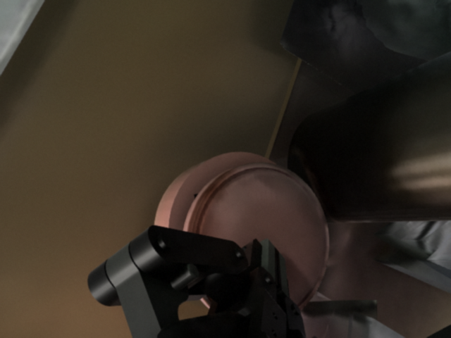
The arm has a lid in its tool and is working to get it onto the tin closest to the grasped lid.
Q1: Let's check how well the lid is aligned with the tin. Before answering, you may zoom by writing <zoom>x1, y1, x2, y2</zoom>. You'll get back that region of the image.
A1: <zoom>100, 58, 380, 338</zoom>
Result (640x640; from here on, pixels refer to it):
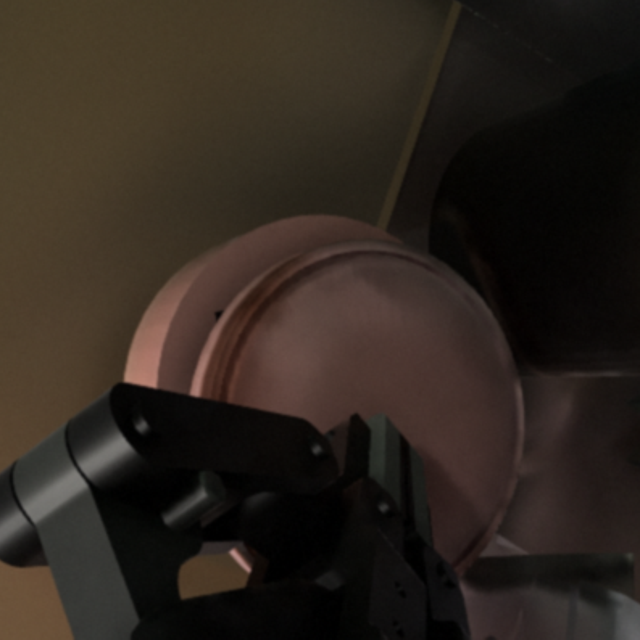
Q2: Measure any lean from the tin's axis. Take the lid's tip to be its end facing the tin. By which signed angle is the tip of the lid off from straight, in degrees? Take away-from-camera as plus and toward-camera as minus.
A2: -2°
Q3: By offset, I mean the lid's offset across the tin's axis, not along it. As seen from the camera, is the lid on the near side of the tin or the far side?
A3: far
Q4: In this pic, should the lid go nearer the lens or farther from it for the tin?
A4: Nearer
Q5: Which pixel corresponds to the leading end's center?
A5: (356, 419)
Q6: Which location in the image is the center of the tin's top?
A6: (327, 388)
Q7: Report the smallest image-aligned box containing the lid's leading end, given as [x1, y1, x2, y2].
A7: [186, 244, 500, 606]
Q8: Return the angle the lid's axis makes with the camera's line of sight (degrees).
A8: 29
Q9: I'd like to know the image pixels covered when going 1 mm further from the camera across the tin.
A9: 3.6
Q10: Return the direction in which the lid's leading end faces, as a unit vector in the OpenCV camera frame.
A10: [-0.41, 0.15, 0.90]
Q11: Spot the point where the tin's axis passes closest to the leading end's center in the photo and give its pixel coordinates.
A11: (333, 388)
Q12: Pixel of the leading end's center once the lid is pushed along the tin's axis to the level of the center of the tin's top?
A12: (349, 419)
